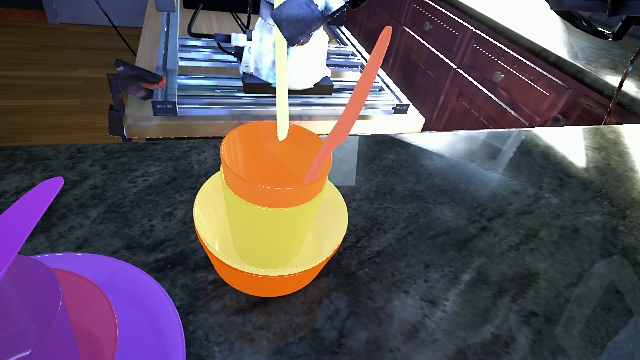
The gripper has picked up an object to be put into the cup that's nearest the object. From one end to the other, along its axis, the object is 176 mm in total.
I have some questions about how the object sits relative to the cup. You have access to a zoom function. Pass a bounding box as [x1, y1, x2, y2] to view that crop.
[100, 0, 360, 260]
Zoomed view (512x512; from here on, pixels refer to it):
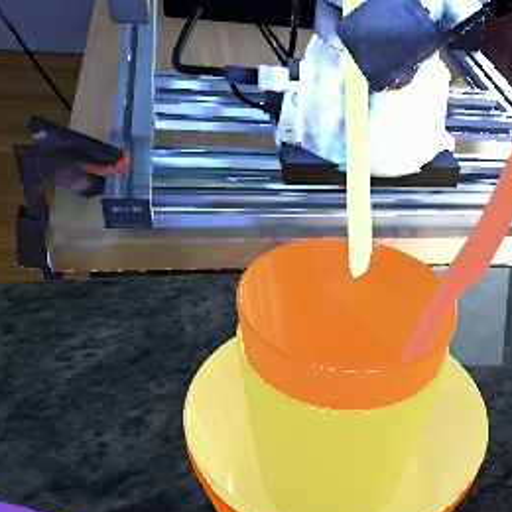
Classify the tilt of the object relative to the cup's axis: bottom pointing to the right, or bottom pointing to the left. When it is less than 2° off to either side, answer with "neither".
right
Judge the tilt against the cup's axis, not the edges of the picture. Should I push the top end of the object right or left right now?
Right
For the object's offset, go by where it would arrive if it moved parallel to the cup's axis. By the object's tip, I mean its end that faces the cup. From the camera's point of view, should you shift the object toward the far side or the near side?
The near side
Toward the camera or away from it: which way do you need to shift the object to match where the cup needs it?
Toward
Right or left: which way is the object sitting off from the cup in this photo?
right
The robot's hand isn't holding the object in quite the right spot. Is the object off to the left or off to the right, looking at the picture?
It's off to the right.
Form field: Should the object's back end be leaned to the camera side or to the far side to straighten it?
The back end should be leaned 11° to the camera side.
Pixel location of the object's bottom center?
(358, 275)
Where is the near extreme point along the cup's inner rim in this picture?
(342, 367)
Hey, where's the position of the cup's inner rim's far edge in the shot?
(356, 242)
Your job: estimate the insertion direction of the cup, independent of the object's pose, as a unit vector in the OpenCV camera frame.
[-0.16, 0.75, 0.64]
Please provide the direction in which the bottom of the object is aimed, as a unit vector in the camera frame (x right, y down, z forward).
[-0.02, 0.87, 0.50]
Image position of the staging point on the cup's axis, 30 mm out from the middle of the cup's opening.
(358, 222)
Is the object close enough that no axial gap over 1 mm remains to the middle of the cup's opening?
no
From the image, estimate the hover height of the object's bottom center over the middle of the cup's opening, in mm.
6.9 mm
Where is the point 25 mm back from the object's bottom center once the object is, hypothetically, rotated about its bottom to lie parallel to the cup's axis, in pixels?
(366, 211)
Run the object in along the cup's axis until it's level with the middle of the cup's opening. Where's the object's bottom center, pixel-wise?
(357, 291)
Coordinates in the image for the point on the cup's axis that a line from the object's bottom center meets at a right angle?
(352, 281)
